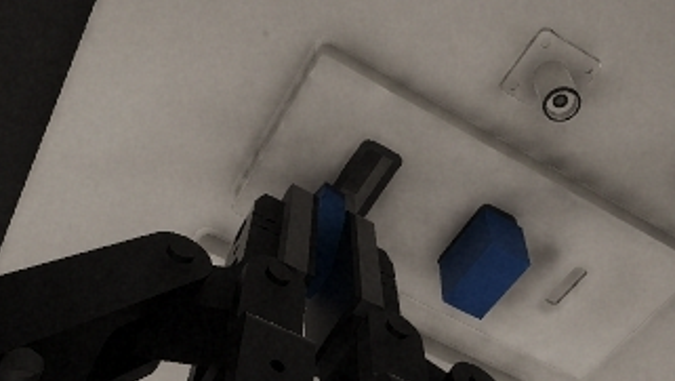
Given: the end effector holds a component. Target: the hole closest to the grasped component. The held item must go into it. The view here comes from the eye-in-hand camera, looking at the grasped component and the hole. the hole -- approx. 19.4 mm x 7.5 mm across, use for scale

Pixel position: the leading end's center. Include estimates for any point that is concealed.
x=314, y=211
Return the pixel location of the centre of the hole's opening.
x=361, y=183
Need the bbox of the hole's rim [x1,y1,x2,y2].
[329, 147, 394, 216]
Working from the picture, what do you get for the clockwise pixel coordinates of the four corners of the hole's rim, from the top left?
x=368, y=147, x=394, y=161, x=354, y=216, x=329, y=204
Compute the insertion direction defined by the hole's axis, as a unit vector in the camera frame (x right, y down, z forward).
[0.05, -0.57, 0.82]
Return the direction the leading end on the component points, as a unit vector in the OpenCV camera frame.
[0.03, -0.58, 0.81]
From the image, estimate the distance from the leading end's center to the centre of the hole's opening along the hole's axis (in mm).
4.3 mm
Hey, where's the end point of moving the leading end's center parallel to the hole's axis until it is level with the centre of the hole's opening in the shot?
x=315, y=202
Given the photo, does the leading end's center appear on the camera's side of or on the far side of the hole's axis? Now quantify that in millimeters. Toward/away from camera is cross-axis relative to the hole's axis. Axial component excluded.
Far side, 7.1 mm
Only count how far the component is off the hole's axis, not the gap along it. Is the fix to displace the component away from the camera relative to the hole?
No
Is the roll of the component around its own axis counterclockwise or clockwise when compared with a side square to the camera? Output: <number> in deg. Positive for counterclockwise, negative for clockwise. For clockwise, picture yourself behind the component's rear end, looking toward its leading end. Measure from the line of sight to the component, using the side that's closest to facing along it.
-31
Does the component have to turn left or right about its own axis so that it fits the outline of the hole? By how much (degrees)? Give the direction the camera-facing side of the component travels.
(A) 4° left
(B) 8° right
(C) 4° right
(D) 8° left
D
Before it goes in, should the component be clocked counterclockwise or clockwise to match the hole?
counterclockwise
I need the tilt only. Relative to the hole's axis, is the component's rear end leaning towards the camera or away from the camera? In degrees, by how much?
Away, 1°
